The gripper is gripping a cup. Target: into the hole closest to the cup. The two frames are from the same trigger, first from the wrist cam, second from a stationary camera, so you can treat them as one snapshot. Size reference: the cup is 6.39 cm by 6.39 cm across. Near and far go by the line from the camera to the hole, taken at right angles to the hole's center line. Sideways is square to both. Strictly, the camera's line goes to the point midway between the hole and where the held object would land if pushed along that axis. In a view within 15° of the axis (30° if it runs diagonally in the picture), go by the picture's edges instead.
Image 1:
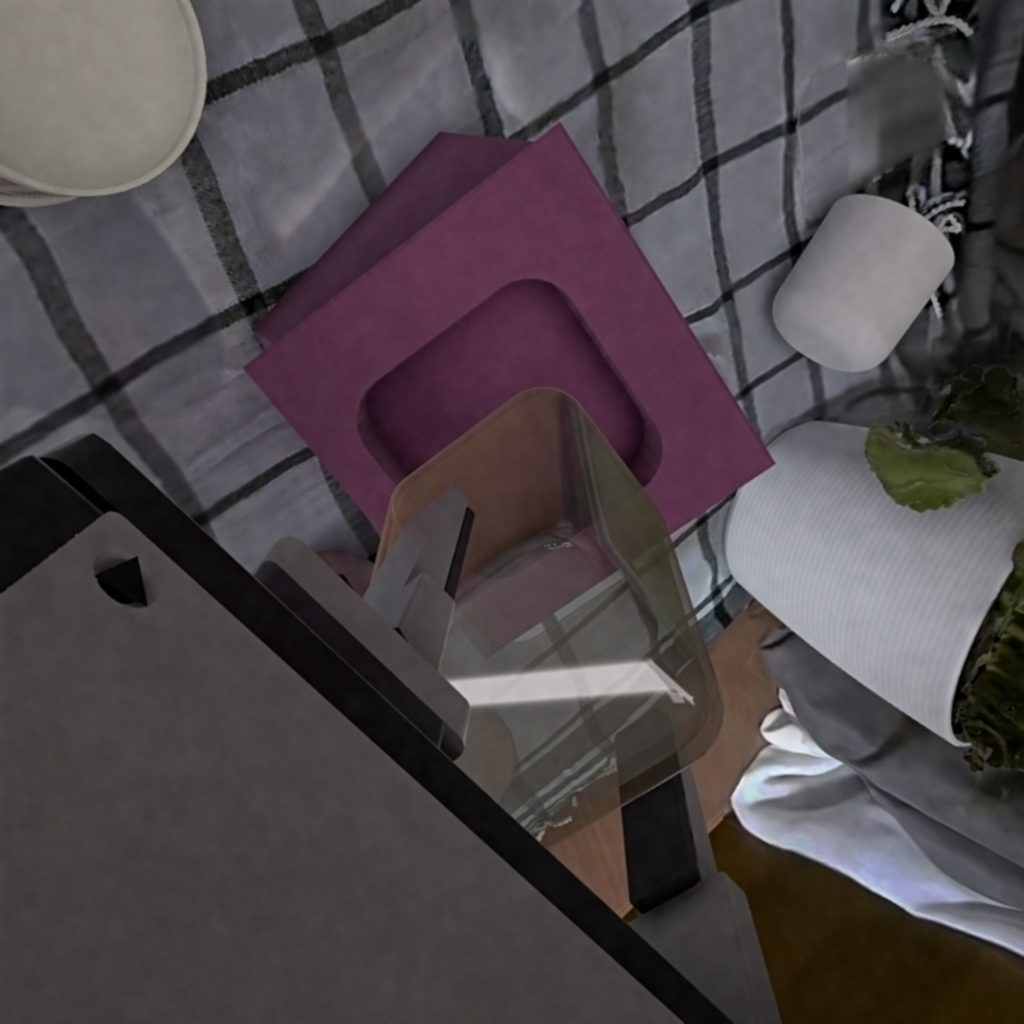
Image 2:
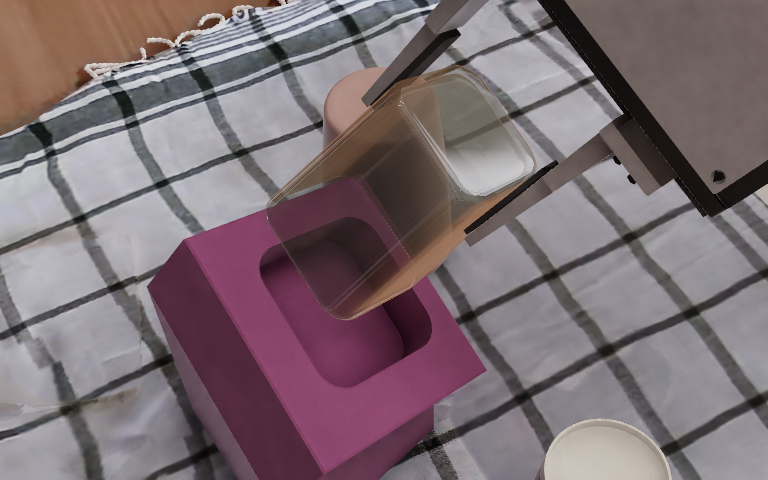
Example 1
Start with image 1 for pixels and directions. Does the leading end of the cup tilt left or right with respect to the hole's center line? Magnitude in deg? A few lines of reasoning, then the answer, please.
Leading end at (528, 523)
50 mm back along its center line: (532, 604)
If it were straight, that would be at (545, 595)
The difference has a component of 14.4 px left
At about 4.4 px/mm, that's 14.4 / 4.4 = 3.3 mm
Its back end leans asin(3.3 / 50) = 4° that way, so its leading end points right
Answer: right, 4 deg

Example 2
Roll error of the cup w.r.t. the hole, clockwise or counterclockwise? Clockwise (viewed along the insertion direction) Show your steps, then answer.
Across its leading end, its midline runs from (441, 585) to (621, 458)
Matched to the hole, that would run from (439, 583) to (623, 461)
So it's rolled about 2° counterclockwise
Answer: counterclockwise

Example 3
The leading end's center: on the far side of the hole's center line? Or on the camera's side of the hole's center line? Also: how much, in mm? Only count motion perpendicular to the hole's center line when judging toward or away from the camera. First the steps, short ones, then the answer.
Image 1: leading end at (528, 523), hole at (512, 437)
Image 2: leading end at (343, 243), hole at (348, 297)
Let g be the gap along the axis, d the offset away from image 1's camera, and s the offset to the right in image 1
s ≈ -1.2 mm
In image 1 it looks 24.9 mm out along the axis: 0.23 g + 0.97 d + 0.01 s = 24.9
In image 2 it looks 14.0 mm out along the axis: 0.64 g + 0.44 d - 0.64 s = 14.0
Solving: g = 3.6 mm, d = 24.8 mm
Answer: far side, 24.8 mm

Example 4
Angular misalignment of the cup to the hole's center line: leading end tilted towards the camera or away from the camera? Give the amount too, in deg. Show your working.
Leading end at (528, 523)
50 mm back along its center line: (532, 604)
If it were straight, that would be at (545, 595)
The difference has a component of 5.7 px away from the camera
At about 4.02 px/mm, that's 5.7 / 4.02 = 1.4 mm
Its back end leans asin(1.4 / 50) = 2° that way, so its leading end points towards the camera
Answer: towards, 2 deg

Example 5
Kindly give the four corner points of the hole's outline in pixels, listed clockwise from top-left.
(335, 411), (542, 256), (681, 462), (485, 596)

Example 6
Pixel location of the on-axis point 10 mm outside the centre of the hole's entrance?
(514, 445)

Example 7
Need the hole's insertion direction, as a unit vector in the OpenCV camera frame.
[-0.06, -0.31, 0.95]

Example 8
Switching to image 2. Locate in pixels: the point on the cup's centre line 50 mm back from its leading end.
(407, 185)

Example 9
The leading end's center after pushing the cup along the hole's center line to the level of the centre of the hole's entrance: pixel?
(339, 247)

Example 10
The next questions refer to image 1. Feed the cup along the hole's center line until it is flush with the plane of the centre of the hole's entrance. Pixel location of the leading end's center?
(527, 519)
